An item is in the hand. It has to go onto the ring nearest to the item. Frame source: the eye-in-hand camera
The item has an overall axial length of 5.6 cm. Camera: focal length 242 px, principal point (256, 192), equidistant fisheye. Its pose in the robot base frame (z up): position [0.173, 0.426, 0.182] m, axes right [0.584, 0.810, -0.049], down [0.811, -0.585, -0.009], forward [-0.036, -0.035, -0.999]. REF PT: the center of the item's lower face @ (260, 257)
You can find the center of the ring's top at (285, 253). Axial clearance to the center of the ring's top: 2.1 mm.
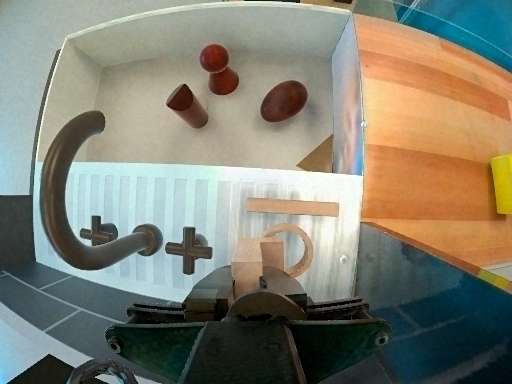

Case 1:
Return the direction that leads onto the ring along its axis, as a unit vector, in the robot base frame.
[0.00, 0.00, -1.00]
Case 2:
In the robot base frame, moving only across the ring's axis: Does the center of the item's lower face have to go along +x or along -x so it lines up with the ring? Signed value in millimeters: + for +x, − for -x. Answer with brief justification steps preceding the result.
Move right ≈ 17.9 mm, along [0.59, 0.81, 0.00]
Move down in the image ≈ -2.3 mm, along [0.81, -0.59, 0.00]
x: 17.9 × 0.59 + -2.3 × 0.81 = 8.7 mm
=> 8.7
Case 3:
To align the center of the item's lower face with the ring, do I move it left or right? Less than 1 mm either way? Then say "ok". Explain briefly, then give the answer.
Leading end at (260, 257), ring at (285, 253)
Gap along the axis ≈ 2.1 mm
Pushed straight on, it lands at (260, 256)
Its miss has a component of 25.5 px left
Scale that way ≈ 1.42 px/mm
Offset = 25.5 / 1.42 = 18.0 mm
=> Right
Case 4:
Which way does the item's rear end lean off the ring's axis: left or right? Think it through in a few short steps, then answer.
Leading end at (260, 257)
30 mm back along its center line: (261, 271)
If it were straight, that would be at (258, 270)
The difference has a component of 3.4 px right
At about 1.74 px/mm, that's 3.4 / 1.74 = 2.0 mm
Its rear end leans asin(2.0 / 30) = 4° that way, so its leading end points left
=> Right
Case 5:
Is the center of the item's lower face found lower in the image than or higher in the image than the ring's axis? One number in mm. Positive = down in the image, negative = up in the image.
2.3
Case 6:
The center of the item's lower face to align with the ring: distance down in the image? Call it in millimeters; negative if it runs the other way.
-2.3
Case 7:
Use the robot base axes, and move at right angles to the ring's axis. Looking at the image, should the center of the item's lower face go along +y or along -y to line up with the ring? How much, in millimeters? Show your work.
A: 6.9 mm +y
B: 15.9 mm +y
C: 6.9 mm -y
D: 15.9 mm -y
Move right ≈ 17.9 mm, along [0.59, 0.81, 0.00]
Move down in the image ≈ -2.3 mm, along [0.81, -0.59, 0.00]
y: 17.9 × 0.81 + -2.3 × -0.59 = 15.9 mm
=> B
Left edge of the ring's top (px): (257, 253)
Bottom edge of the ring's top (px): (285, 279)
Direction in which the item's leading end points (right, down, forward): [-0.02, -0.01, 1.00]
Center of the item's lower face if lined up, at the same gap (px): (285, 254)
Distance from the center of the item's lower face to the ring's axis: 18.0 mm
